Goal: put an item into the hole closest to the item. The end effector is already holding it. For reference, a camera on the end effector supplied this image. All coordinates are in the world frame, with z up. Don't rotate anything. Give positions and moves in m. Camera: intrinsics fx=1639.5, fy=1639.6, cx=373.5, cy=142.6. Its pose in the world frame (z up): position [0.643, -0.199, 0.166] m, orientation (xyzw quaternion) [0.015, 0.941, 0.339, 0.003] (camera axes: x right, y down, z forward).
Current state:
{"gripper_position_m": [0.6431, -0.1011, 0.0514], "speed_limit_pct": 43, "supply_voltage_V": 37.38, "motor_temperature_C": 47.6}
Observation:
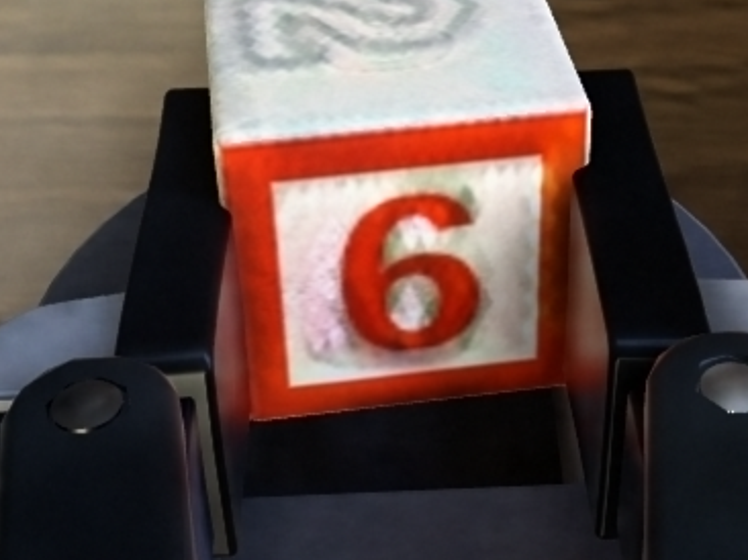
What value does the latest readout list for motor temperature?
47.6 C
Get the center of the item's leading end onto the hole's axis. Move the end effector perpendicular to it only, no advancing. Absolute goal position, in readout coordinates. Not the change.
[0.6431, -0.1011, 0.0510]
